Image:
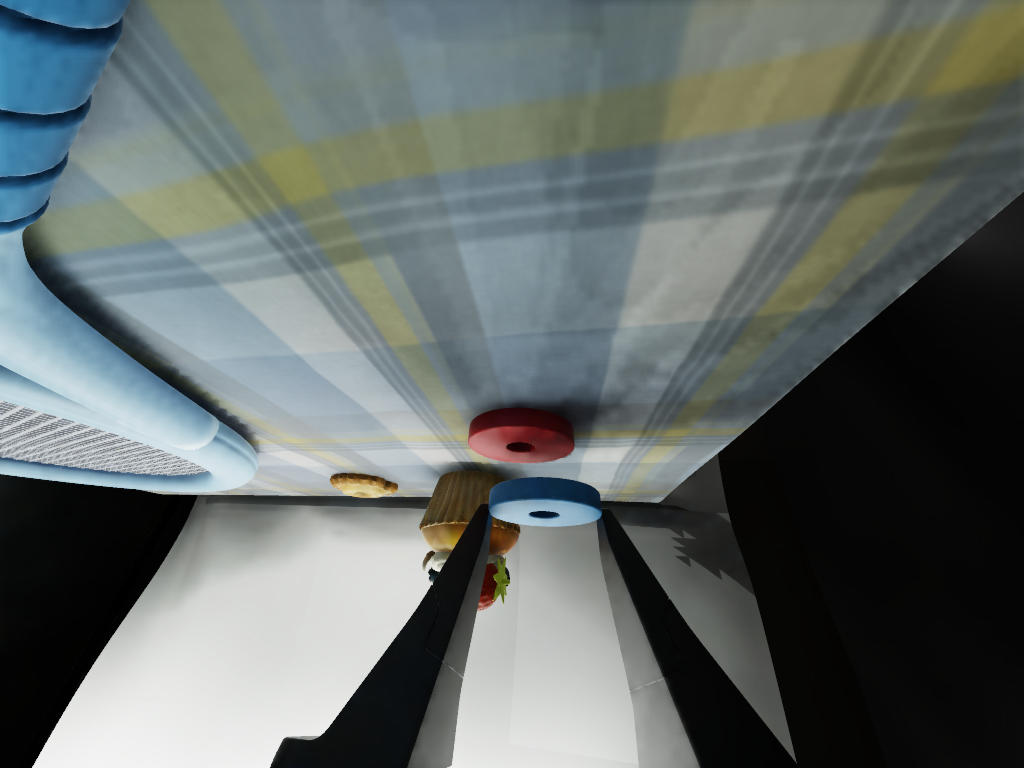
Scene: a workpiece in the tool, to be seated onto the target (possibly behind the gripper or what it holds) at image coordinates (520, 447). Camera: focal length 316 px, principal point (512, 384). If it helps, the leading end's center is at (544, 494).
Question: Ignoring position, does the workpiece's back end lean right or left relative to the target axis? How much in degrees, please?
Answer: Right, 0.2°
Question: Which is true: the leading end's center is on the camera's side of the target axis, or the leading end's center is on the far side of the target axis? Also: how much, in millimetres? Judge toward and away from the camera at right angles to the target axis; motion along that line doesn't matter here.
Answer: Far side, 7.7 mm
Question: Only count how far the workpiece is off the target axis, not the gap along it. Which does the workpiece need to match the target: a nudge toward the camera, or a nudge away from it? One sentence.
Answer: It needs a nudge toward the camera.
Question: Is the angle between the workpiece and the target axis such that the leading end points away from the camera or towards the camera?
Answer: Away
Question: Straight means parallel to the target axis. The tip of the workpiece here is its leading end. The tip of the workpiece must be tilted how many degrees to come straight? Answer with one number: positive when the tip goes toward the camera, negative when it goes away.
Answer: +4.2°
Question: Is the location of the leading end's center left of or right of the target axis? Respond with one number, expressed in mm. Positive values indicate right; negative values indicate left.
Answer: 9.8
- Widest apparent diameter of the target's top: 108 px
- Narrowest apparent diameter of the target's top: 37 px
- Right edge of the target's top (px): (574, 449)
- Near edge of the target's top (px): (519, 426)
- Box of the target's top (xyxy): [467, 426, 575, 463]
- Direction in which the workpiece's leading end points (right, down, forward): [0.05, -0.82, 0.57]
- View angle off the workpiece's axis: 74.2°
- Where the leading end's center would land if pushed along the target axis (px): (543, 454)
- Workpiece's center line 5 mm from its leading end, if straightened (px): (544, 507)
